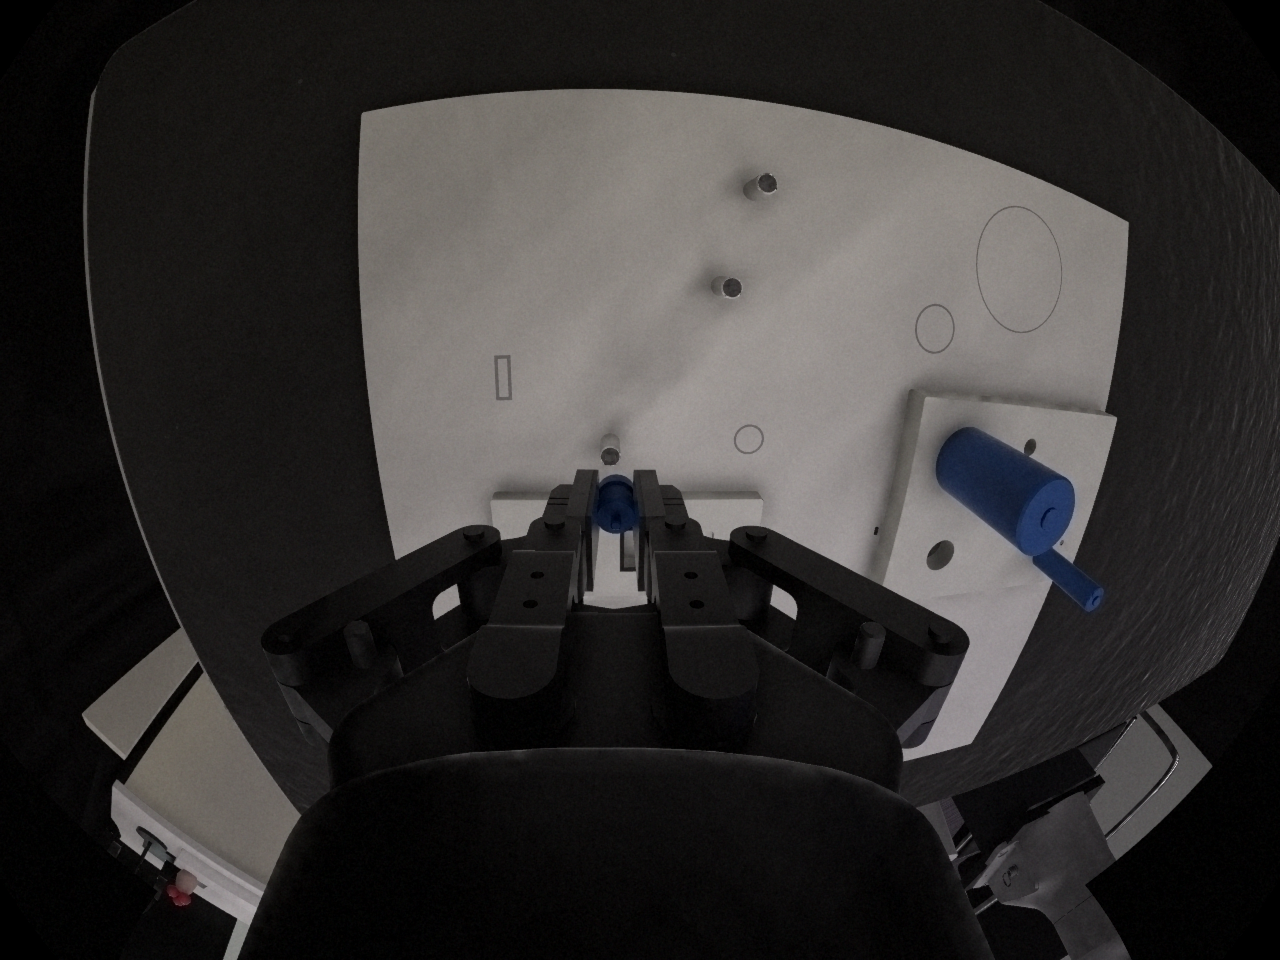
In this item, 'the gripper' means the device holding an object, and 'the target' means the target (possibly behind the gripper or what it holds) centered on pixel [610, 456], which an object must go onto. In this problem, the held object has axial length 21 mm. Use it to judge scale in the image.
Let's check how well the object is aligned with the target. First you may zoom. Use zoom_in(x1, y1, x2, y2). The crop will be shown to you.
zoom_in(540, 410, 690, 560)
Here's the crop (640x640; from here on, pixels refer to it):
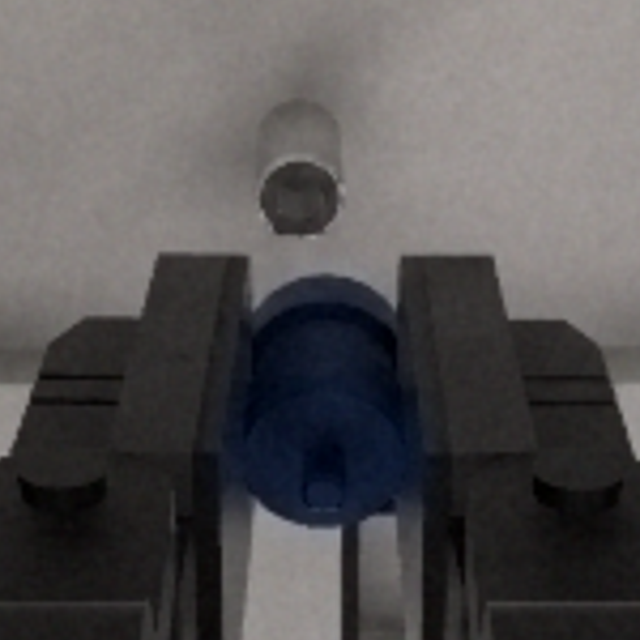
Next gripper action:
Swing the object's tail end 6° toward the camera, pivoting on its leading end. Move the object 1.7 mm left and 1.6 mm toward the camera. Then slide it straight on.
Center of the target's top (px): x=299, y=199
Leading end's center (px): x=325, y=344
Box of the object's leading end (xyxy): [243, 271, 407, 414]
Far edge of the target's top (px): x=301, y=242
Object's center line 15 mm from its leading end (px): x=324, y=451
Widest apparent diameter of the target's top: 92 px
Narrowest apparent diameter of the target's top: 87 px
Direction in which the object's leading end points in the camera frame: [-0.03, -0.48, 0.88]
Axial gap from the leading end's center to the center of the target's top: 27.9 mm
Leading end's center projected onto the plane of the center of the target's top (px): x=319, y=215
